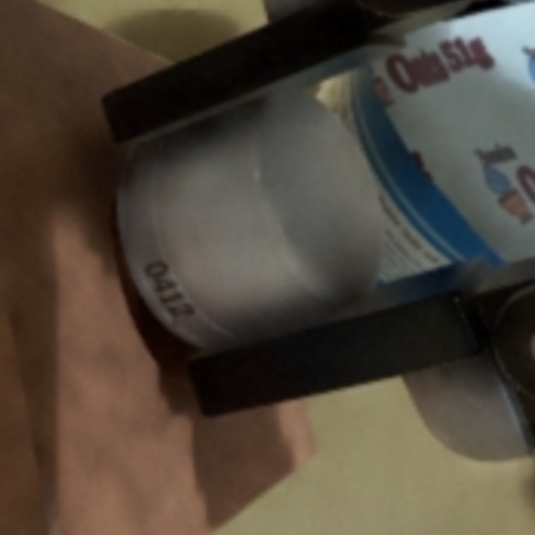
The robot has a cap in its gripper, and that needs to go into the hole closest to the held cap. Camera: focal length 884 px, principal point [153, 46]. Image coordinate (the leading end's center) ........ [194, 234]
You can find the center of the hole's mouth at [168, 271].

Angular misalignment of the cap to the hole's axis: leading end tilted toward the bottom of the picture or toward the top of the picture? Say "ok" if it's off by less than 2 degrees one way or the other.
ok

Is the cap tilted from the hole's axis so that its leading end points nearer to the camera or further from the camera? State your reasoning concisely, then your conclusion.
If it were straight, the cap would be seen about 69° from end-on
It's seen about 52° from end-on
Its back end leans 69 - 52 = 17° nearer to the camera, so its leading end points further from the camera
Answer: Further

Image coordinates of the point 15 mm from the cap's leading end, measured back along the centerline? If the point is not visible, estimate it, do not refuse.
[276, 207]

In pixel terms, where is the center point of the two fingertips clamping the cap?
[180, 238]

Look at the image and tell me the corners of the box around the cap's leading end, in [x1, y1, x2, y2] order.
[115, 129, 262, 348]

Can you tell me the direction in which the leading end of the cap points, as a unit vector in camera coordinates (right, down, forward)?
[-0.72, 0.37, 0.58]

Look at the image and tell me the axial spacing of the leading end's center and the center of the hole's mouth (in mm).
5.6

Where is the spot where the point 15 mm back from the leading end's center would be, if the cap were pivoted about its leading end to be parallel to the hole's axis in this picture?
[288, 204]

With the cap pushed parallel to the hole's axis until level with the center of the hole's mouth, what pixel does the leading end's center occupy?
[160, 244]

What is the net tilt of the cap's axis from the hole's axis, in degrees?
17
